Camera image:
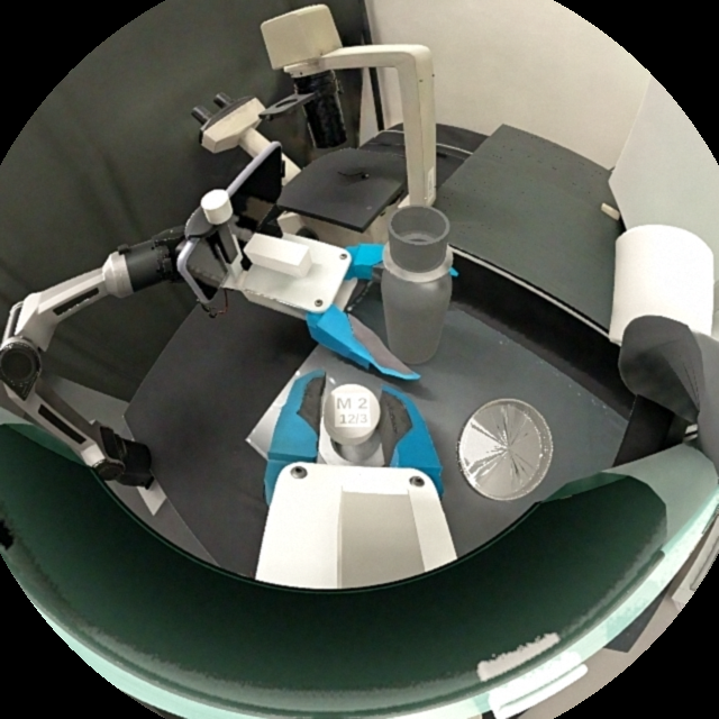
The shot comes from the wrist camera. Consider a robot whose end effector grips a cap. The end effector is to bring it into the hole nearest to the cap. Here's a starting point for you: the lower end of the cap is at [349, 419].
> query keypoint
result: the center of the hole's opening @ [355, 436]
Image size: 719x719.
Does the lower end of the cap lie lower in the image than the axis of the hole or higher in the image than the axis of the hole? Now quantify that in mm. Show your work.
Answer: Leading end at [349, 419], hole at [355, 436]
Gap along the axis ≈ 19.3 mm
Pushed straight in, it lands at [353, 423]
Its miss has a component of 13.0 px toward the top of the picture
Scale that way ≈ 1.17 px/mm
Offset = 13.0 / 1.17 = 11.1 mm
Answer: 11.1 mm higher
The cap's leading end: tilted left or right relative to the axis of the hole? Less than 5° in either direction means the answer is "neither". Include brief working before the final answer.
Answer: Leading end at [349, 419]
20 mm back along its center line: [351, 412]
If it were straight, that would be at [344, 415]
The difference has a component of 6.5 px right
At about 1.38 px/mm, that's 6.5 / 1.38 = 4.7 mm
Its rear end leans asin(4.7 / 20) = 14° that way, so its leading end points left
Answer: left
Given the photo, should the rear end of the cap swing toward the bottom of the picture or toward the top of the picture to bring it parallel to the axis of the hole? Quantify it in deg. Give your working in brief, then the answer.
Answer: Leading end at [349, 419]
20 mm back along its center line: [351, 412]
If it were straight, that would be at [344, 415]
The difference has a component of 2.4 px toward the top of the picture
At about 1.37 px/mm, that's 2.4 / 1.37 = 1.8 mm
Its rear end leans asin(1.8 / 20) = 5° that way, so its leading end points toward the bottom of the picture
Answer: 5° down
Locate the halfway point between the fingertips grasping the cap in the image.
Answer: [352, 390]
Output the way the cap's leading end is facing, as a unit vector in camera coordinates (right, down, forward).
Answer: [-0.09, 0.44, 0.89]
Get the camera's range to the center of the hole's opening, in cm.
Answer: 23.9 cm
